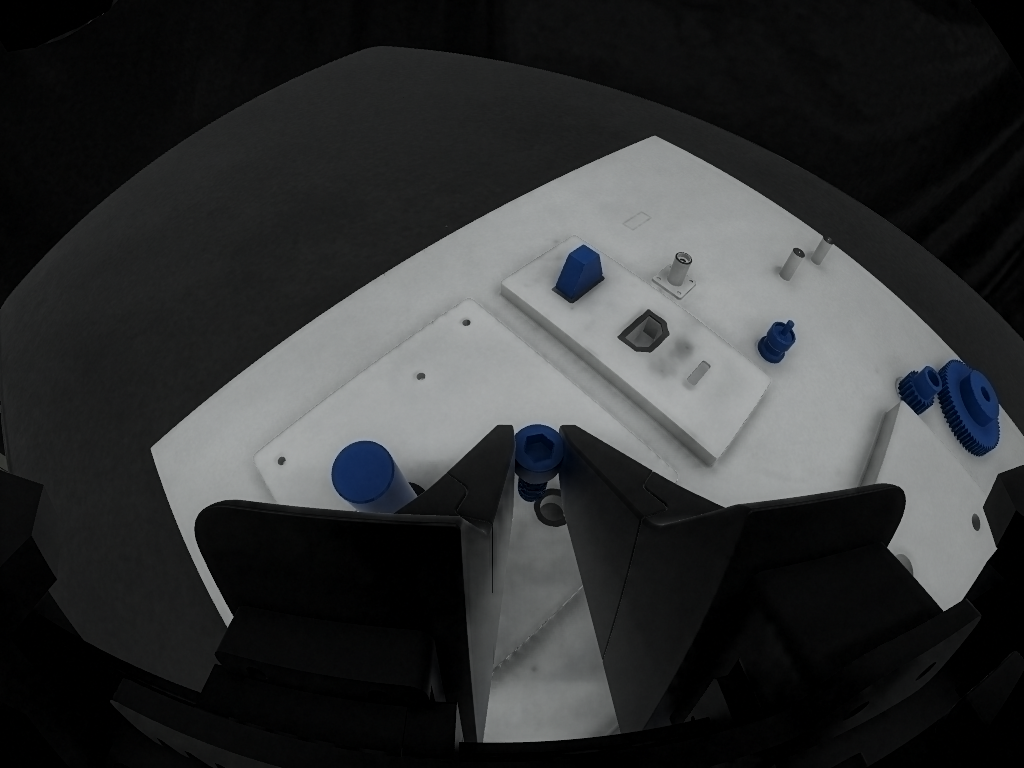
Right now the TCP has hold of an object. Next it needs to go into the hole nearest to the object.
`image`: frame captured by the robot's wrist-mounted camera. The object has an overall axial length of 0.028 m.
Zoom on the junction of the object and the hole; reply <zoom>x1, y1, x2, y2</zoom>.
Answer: <zoom>470, 440, 590, 560</zoom>
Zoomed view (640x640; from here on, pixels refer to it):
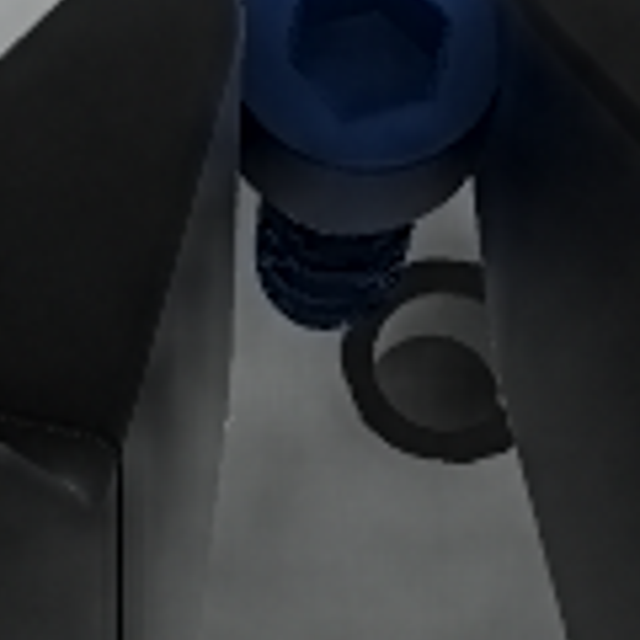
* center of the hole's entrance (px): (446, 360)
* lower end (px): (327, 260)
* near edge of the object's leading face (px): (307, 328)
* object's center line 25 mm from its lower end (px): (361, 68)
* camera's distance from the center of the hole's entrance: 14.1 cm
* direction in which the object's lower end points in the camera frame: [-0.02, 0.56, 0.83]
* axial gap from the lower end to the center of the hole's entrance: 14 mm
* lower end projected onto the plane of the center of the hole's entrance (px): (315, 328)
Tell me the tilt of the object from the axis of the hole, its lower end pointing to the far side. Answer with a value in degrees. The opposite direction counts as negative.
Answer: -2.8
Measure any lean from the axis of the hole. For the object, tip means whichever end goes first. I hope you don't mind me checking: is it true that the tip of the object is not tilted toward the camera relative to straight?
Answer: No
